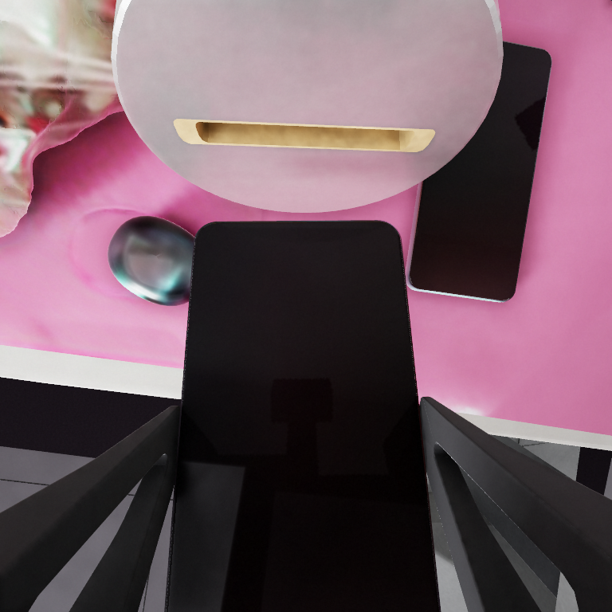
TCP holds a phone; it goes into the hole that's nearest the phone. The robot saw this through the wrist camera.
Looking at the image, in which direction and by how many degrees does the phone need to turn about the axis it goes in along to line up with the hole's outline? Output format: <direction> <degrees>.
clockwise 3
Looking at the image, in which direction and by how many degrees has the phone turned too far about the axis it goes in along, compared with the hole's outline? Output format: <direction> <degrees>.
counterclockwise 3
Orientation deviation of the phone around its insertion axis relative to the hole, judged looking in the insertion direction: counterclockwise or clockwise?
counterclockwise
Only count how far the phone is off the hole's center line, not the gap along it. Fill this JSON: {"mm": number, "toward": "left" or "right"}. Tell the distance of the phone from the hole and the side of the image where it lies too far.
{"mm": 3, "toward": "left"}
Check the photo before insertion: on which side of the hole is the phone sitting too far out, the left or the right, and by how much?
The left, 3 mm
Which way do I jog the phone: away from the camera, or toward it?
toward
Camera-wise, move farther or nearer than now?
Nearer
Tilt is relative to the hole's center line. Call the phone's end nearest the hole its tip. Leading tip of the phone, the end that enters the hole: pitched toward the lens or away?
Away
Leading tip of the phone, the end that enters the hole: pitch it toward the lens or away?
Toward the lens
